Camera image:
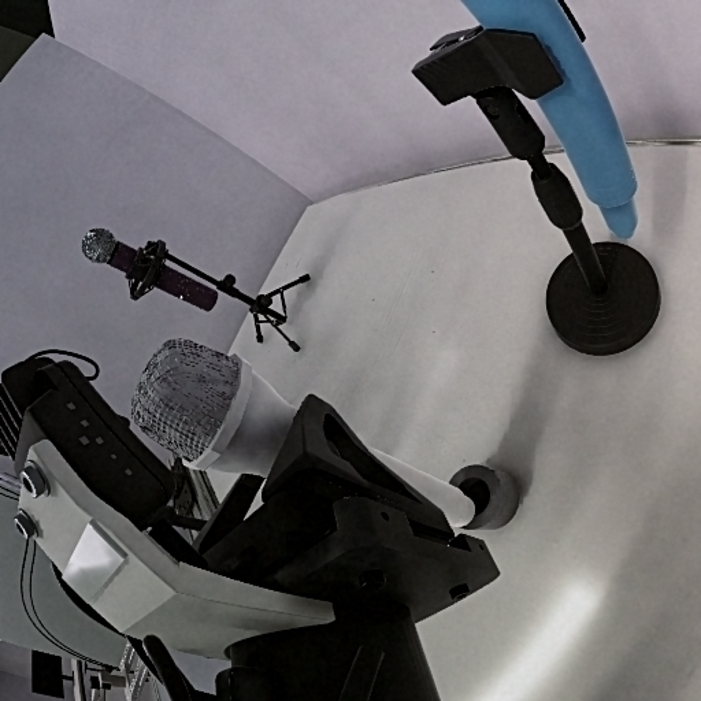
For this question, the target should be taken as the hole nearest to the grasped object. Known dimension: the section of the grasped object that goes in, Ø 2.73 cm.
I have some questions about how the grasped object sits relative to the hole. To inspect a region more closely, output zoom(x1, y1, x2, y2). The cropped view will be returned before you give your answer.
zoom(400, 450, 540, 590)
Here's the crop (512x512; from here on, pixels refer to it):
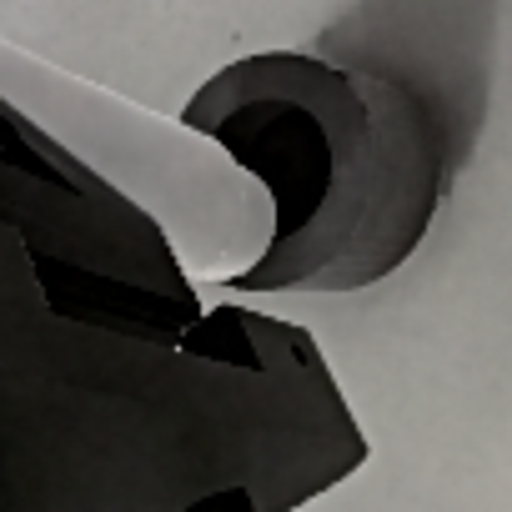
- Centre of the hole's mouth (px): (264, 170)
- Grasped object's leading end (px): (227, 224)
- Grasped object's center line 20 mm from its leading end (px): (180, 209)
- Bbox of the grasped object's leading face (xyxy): [178, 169, 278, 279]
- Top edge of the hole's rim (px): (277, 97)
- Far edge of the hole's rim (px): (202, 161)
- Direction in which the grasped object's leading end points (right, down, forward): [0.69, 0.48, 0.54]
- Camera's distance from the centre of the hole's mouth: 29.1 cm
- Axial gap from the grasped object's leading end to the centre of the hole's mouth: 4 mm
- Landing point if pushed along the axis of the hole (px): (237, 225)
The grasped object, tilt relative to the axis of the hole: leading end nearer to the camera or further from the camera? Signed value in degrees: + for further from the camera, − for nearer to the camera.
-0.1
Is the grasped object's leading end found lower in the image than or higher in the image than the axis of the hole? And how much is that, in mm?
13 mm lower
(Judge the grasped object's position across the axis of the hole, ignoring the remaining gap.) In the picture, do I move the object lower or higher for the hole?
Move it higher in the picture.
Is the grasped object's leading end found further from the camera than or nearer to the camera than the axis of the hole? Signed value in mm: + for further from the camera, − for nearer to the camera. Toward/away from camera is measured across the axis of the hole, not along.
4
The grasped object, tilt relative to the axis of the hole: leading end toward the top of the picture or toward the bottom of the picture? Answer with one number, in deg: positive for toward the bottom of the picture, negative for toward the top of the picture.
5.4
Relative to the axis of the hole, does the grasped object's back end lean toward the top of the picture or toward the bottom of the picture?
Up
